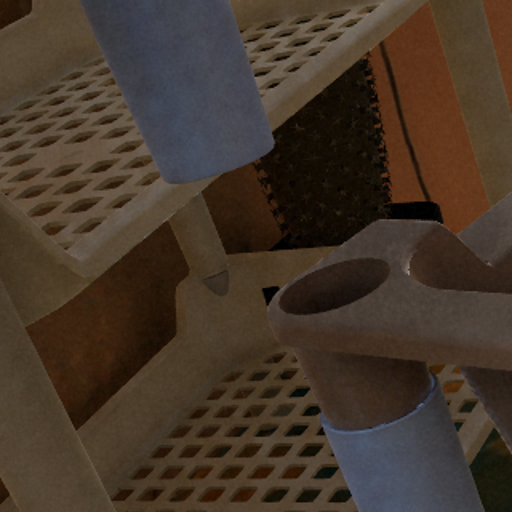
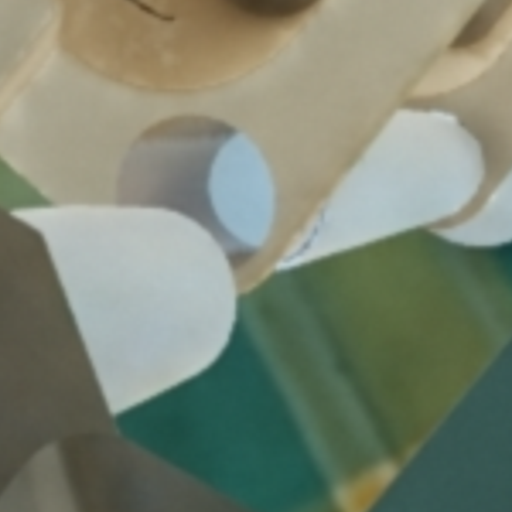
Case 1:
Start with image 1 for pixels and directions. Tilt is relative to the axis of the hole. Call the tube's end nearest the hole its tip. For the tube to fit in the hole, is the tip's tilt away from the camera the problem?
No
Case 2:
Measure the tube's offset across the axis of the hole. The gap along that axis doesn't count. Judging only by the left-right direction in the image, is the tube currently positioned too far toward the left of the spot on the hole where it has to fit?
Yes
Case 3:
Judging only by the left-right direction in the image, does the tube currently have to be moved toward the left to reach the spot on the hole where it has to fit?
No
